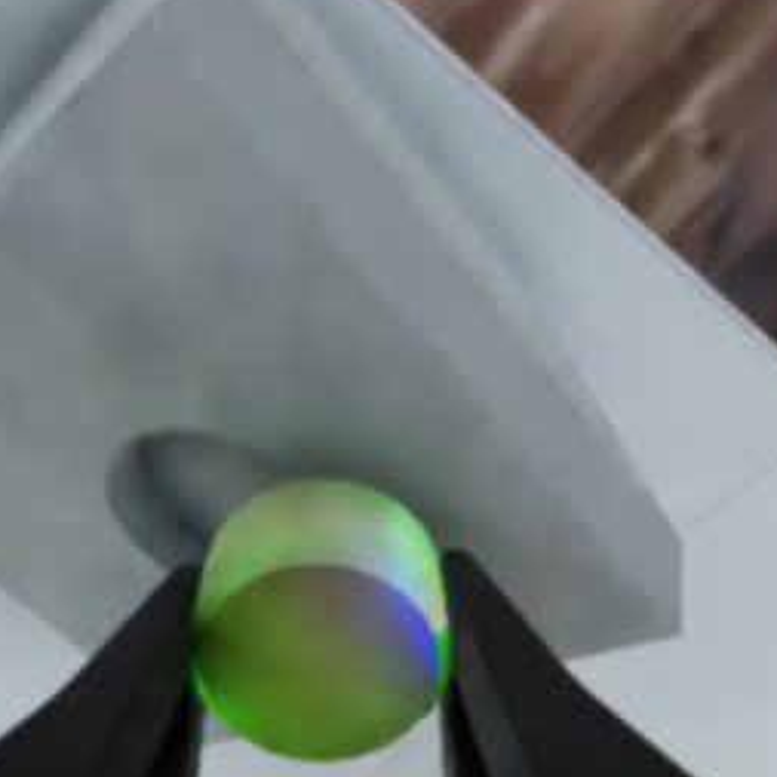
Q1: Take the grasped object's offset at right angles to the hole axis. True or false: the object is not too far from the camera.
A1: True
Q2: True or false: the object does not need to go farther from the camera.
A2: False
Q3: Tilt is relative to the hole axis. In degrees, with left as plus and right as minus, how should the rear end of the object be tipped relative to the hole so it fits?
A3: +7°
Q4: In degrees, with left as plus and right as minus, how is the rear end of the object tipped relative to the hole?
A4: -7°
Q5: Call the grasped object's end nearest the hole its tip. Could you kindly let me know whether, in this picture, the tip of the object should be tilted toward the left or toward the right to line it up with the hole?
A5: The tip should be tilted toward the right.
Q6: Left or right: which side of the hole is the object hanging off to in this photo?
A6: right
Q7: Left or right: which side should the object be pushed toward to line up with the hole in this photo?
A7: left
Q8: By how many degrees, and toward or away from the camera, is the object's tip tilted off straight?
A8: 23 degrees, away from the camera.
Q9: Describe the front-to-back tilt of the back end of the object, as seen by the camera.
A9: Leaning toward the camera
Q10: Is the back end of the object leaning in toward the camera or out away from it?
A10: toward
